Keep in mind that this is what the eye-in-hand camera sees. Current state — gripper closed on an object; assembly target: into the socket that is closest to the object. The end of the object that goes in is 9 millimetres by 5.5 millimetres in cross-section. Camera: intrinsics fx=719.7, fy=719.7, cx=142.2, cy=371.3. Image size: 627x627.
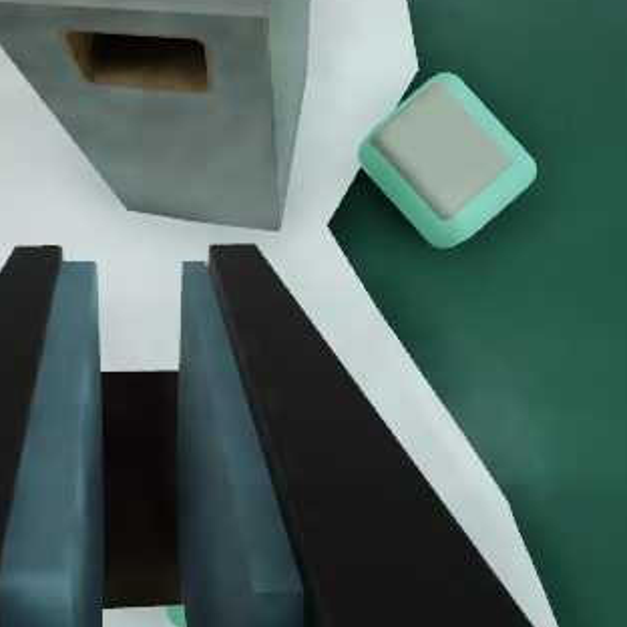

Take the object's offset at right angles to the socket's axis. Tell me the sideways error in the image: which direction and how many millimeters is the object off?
Right, 5.2 mm
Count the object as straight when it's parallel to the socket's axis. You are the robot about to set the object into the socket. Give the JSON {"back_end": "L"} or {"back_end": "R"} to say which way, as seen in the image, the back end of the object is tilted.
{"back_end": "R"}
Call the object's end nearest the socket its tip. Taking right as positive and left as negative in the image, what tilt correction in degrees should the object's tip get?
11°
